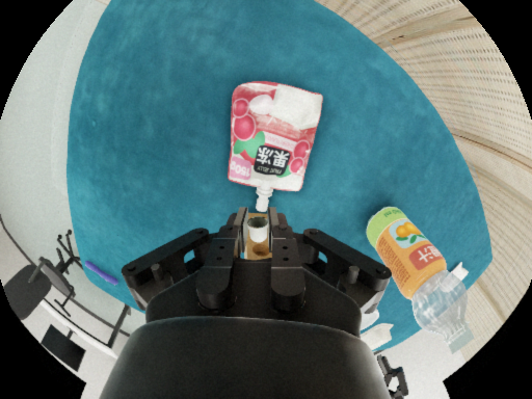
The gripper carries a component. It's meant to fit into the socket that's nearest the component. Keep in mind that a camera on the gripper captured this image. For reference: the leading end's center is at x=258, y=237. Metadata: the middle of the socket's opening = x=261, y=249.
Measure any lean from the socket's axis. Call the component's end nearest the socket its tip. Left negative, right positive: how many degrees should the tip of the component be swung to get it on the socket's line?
-9°

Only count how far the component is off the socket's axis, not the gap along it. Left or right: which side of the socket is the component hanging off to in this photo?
left
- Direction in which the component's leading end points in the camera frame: [0.02, 0.87, 0.49]
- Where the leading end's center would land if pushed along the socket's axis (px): x=256, y=252
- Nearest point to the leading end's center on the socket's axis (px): x=263, y=235
